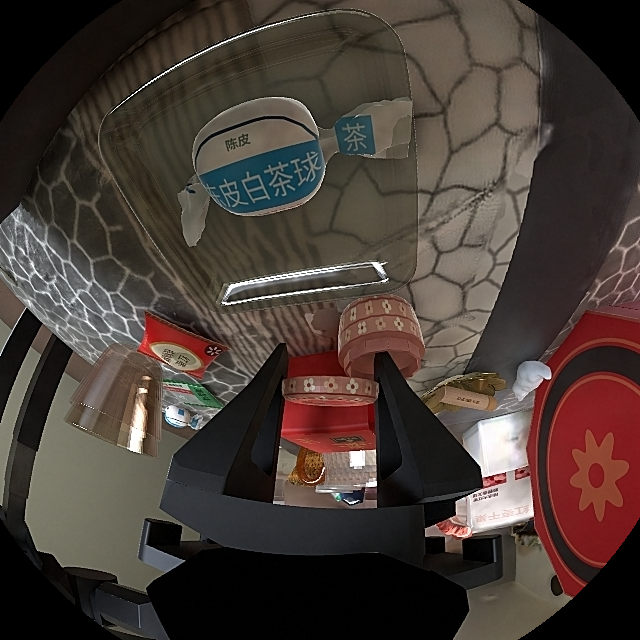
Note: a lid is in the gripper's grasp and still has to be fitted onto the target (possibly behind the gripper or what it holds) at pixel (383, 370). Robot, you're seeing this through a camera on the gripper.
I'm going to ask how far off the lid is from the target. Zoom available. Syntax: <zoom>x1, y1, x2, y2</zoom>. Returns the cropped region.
<zoom>200, 200, 490, 490</zoom>
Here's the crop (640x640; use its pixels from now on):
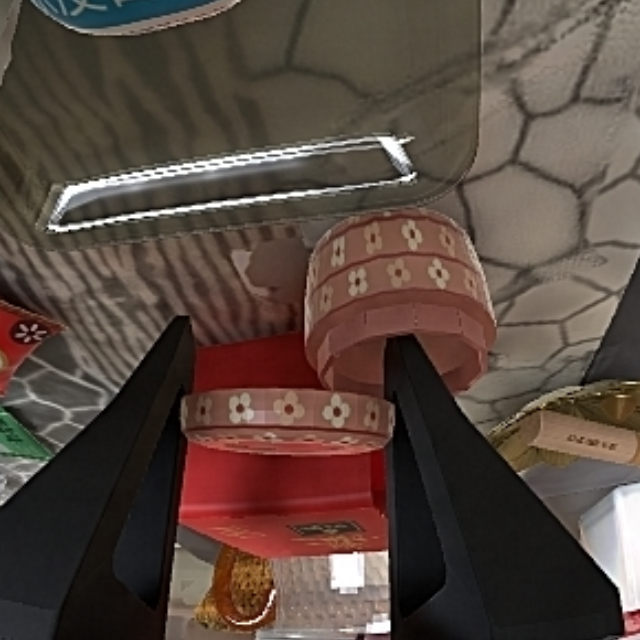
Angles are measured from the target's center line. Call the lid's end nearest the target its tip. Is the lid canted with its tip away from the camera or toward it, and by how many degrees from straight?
Tip toward the camera, 15°
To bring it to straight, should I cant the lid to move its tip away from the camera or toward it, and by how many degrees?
Tip away from the camera, 15°
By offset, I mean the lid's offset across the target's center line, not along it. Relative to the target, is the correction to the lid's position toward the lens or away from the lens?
Away from the lens
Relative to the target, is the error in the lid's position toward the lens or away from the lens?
Toward the lens
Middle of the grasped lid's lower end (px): (287, 407)
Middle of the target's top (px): (404, 375)
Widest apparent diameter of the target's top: 170 px
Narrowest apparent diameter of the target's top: 77 px
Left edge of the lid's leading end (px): (185, 404)
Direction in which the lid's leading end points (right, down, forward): [0.04, -0.92, 0.39]
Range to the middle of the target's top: 13.2 cm
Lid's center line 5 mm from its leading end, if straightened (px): (287, 429)
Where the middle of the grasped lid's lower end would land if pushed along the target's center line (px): (288, 371)
